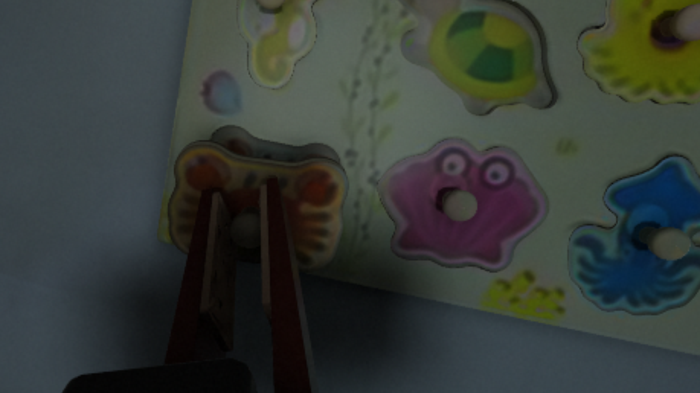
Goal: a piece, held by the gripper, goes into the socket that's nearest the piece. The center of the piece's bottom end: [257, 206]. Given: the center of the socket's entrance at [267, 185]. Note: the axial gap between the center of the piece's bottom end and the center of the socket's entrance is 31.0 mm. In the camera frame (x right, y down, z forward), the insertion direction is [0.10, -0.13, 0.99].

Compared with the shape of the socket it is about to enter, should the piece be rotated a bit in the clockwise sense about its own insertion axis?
Yes
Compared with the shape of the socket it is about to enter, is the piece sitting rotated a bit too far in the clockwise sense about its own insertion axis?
No
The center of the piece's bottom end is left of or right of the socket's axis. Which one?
Left
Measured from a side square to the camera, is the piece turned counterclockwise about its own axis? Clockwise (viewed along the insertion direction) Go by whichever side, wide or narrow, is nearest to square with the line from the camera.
No
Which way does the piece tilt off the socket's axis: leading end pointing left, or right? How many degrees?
3° left
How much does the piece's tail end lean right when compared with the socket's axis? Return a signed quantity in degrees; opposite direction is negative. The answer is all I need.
3
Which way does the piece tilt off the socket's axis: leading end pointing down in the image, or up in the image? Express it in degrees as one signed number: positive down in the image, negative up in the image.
-16
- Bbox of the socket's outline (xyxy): [196, 125, 340, 244]
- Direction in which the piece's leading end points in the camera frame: [0.04, -0.39, 0.92]
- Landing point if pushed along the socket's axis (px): [265, 185]
